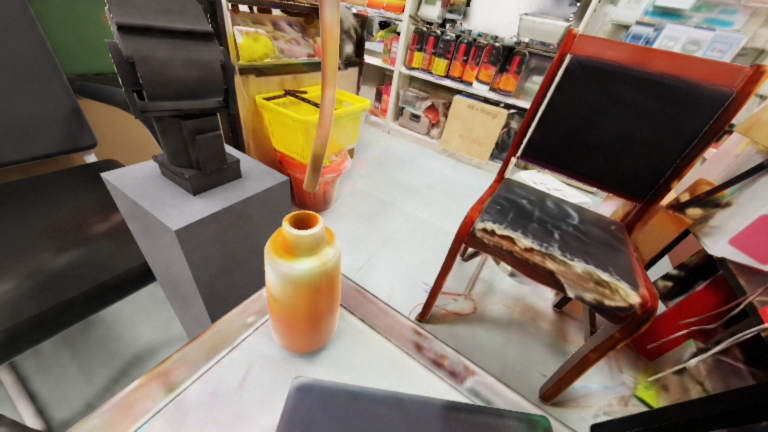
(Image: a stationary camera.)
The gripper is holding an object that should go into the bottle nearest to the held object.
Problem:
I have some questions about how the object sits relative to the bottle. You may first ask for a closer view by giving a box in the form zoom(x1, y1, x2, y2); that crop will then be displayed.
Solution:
zoom(250, 120, 370, 240)
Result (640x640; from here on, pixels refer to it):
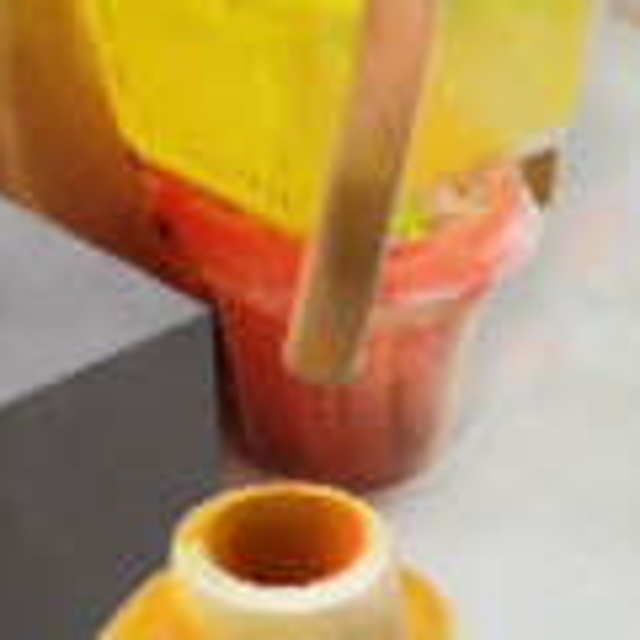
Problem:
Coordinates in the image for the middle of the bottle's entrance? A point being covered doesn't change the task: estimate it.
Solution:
[285, 539]
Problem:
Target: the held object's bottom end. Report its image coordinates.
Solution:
[321, 367]
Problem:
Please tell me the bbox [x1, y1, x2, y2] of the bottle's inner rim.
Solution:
[205, 494, 363, 588]
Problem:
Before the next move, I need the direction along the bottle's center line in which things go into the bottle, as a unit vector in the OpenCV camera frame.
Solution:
[-0.16, 0.78, 0.61]
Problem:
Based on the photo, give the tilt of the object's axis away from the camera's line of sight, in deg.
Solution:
47
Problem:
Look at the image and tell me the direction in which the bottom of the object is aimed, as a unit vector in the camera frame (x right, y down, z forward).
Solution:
[-0.27, 0.65, 0.71]
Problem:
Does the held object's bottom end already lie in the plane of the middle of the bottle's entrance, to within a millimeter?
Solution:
no
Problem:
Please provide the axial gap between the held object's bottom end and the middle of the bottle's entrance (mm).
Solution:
18
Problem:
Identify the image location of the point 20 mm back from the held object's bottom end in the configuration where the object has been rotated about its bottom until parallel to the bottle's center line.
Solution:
[321, 169]
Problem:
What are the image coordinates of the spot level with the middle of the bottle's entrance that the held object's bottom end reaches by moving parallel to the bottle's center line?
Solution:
[321, 514]
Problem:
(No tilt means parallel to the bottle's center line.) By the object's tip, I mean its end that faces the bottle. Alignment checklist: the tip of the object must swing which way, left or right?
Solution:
right
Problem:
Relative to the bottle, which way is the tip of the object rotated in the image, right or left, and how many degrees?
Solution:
Left, 4 degrees
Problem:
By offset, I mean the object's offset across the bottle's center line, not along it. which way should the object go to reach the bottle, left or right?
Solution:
left
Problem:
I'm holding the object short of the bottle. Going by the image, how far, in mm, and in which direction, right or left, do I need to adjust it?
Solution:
3 mm, left
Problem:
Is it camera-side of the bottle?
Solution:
No.
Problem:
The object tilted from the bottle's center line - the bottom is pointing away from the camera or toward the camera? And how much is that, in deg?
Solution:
10° away
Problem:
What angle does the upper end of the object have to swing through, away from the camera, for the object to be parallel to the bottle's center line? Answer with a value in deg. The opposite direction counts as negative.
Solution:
+10
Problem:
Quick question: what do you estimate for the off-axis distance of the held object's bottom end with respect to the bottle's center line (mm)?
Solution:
5
